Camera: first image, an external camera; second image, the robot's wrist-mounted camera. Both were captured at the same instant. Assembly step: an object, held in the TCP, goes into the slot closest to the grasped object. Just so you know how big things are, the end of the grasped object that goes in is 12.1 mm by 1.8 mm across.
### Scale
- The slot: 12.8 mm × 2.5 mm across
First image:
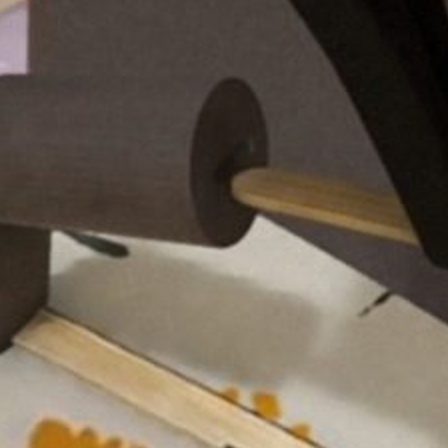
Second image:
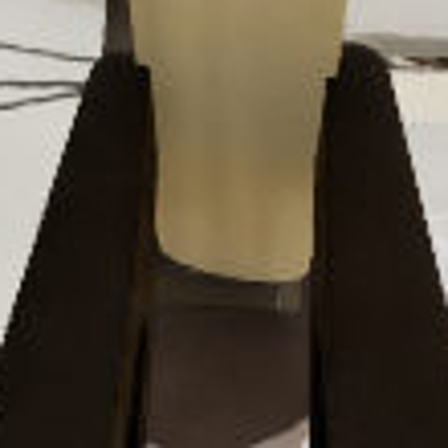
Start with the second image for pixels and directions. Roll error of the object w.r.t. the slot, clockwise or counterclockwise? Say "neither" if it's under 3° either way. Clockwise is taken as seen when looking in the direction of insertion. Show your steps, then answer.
Across its leading end, its midline runs from (186, 259) to (283, 276)
Matched to the slot, that would run from (185, 266) to (284, 270)
So it's rolled about 8° clockwise
Answer: clockwise
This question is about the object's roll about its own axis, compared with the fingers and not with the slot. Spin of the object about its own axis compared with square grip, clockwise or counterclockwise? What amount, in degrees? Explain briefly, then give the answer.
Across its leading end, its midline runs from (186, 259) to (283, 276)
Square in the fingers, that would run from (185, 266) to (284, 269)
So it's rolled about 8° clockwise
Answer: clockwise, 8°
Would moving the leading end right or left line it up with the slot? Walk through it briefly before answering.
Leading end at (234, 268), slot at (204, 289)
Gap along the axis ≈ 1.5 mm
Pushed straight in, it lands at (234, 271)
Its miss has a component of 30.6 px right
Scale that way ≈ 12.2 px/mm
Offset = 30.6 / 12.2 = 2.5 mm
Answer: left
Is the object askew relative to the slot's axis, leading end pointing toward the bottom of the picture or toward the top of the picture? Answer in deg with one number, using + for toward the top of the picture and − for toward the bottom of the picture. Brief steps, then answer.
Leading end at (234, 268)
50 mm back along its center line: (235, 36)
If it were straight, that would be at (232, 133)
The difference has a component of 98.9 px toward the top of the picture
At about 17.05 px/mm, that's 98.9 / 17.05 = 5.8 mm
Its tail end leans asin(5.8 / 50) = 7° that way, so its leading end points toward the bottom of the picture
Answer: -7
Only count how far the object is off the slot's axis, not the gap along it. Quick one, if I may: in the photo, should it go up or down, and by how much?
Down, 1.6 mm
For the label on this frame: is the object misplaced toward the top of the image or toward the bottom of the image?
Top
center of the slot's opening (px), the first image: (232, 163)
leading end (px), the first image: (235, 180)
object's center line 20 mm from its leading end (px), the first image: (357, 206)
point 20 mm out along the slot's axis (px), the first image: (351, 174)
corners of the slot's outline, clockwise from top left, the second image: (127, 270), (282, 278), (281, 308), (125, 300)
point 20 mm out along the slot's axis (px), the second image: (199, 250)
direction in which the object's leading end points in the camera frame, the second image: [-0.05, 0.43, 0.90]
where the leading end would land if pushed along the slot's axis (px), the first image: (226, 179)
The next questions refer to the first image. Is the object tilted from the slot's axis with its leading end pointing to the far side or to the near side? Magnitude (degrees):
near side, 3°
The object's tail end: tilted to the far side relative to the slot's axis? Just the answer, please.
yes
